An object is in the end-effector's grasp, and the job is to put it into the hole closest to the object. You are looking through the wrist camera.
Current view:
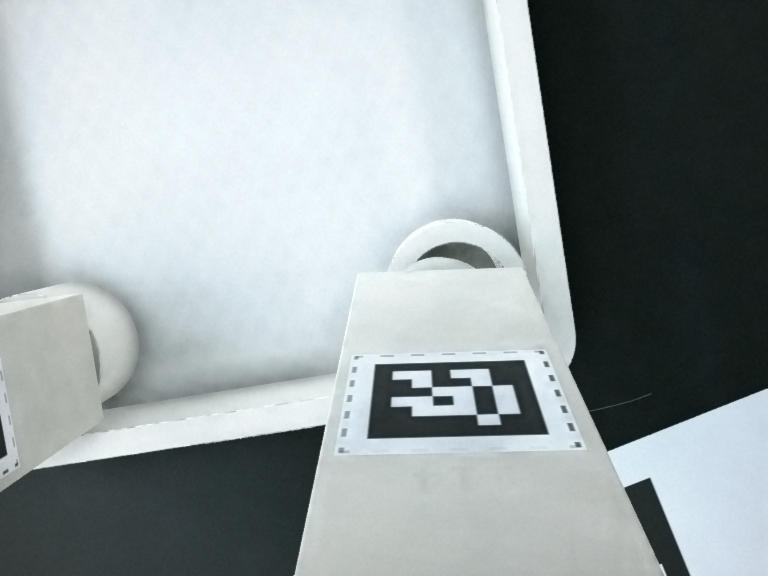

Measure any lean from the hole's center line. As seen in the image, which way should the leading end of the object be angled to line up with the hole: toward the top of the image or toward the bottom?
bottom
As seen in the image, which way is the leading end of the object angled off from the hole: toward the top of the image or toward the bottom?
top
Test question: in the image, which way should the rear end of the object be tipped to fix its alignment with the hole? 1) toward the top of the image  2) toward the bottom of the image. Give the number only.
1
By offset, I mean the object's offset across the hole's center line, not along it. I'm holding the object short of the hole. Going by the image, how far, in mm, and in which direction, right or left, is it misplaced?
4.4 mm, left
